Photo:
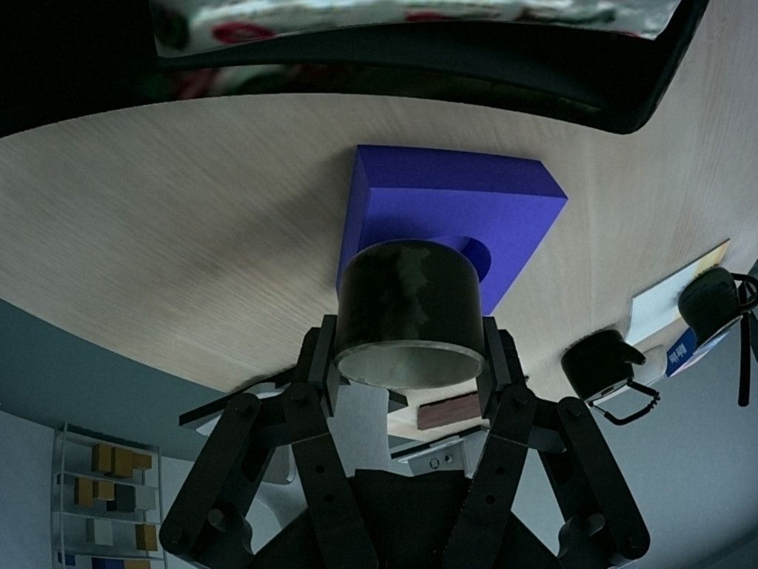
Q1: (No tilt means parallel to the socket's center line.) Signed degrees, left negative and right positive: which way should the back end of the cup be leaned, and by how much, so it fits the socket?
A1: +14°

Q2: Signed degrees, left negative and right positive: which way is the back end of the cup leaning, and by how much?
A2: -14°

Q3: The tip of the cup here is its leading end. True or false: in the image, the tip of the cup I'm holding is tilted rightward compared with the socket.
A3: True

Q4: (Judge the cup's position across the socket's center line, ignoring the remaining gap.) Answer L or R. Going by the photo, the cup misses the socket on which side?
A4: L

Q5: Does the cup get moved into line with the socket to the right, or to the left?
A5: right

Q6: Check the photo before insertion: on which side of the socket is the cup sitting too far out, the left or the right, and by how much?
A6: The left, 10 mm

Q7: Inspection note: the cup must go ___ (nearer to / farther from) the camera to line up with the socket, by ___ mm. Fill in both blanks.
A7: Farther from, 27 mm

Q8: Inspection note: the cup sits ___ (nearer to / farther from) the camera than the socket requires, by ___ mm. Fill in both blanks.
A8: Nearer to, 27 mm
